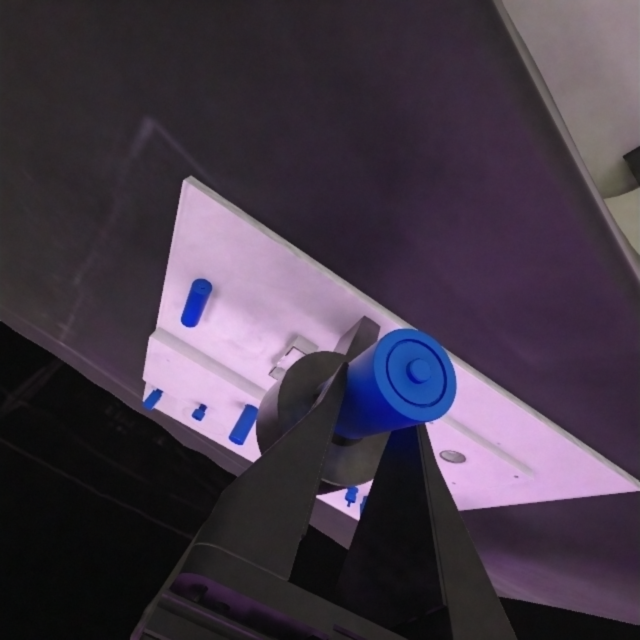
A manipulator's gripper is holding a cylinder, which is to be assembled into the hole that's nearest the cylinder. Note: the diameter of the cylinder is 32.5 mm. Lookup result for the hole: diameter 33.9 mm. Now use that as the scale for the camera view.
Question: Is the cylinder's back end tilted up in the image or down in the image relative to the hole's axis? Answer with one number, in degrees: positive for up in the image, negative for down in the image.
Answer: -2
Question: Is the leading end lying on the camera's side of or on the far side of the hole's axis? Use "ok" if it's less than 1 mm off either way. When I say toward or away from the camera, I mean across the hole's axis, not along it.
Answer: far side
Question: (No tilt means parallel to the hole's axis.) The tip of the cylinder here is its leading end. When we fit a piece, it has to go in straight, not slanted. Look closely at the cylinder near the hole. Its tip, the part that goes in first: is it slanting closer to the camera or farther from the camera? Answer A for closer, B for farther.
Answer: B
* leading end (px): (350, 403)
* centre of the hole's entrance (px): (341, 411)
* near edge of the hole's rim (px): (316, 426)
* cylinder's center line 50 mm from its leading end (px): (404, 377)
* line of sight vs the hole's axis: 36 degrees
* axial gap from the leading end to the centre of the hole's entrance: 7.5 mm
